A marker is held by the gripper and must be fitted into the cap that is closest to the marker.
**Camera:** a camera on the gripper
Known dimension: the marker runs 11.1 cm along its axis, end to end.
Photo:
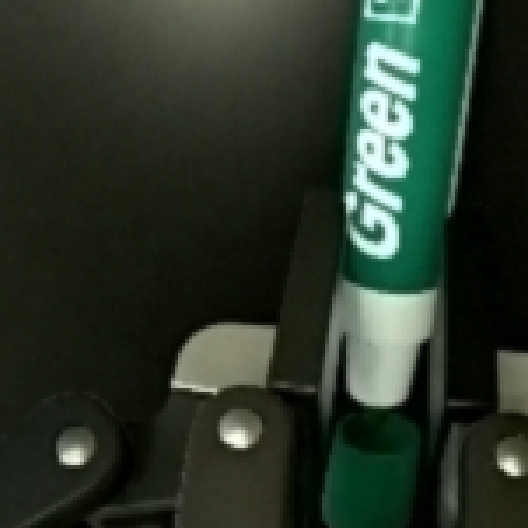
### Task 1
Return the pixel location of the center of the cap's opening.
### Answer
(378, 431)
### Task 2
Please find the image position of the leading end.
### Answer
(375, 421)
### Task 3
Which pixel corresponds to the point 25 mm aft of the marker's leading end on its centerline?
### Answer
(386, 302)
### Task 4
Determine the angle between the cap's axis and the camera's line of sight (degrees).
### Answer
52 degrees
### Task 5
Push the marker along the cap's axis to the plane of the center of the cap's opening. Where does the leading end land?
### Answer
(374, 433)
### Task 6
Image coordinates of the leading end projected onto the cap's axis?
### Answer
(379, 420)
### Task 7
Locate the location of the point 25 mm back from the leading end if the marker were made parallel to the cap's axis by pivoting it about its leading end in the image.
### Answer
(385, 302)
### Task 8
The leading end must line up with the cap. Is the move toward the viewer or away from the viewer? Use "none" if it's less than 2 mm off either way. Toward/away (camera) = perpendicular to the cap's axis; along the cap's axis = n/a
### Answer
none
